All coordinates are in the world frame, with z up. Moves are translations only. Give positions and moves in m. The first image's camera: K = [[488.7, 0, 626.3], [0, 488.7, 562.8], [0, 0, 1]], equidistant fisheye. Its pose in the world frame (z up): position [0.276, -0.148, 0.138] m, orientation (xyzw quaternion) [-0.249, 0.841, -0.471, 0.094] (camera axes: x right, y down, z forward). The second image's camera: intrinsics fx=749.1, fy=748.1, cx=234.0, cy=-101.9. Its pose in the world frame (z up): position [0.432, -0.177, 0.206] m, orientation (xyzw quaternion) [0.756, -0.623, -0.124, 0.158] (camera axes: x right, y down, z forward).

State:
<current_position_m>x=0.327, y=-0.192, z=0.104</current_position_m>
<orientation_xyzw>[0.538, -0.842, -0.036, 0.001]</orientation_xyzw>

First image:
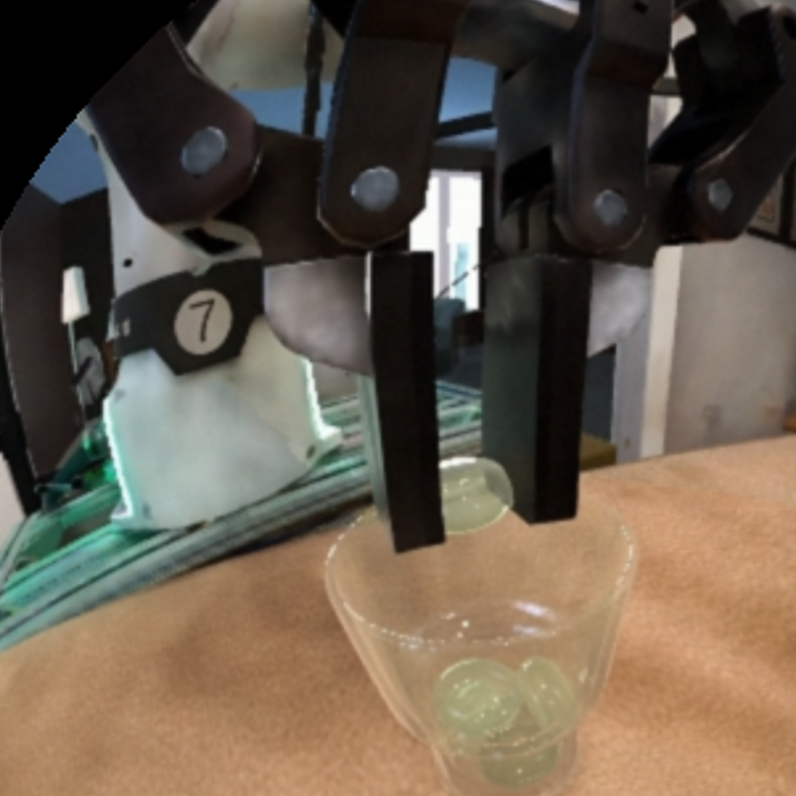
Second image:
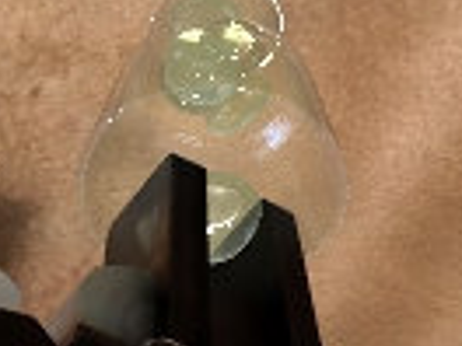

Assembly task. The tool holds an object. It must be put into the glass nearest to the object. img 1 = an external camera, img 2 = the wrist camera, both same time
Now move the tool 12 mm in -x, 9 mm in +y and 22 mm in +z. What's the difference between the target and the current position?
x=-0.012, y=0.009, z=0.022

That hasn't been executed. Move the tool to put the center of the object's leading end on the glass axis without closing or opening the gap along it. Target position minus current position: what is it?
x=-0.002, y=-0.001, z=0.000
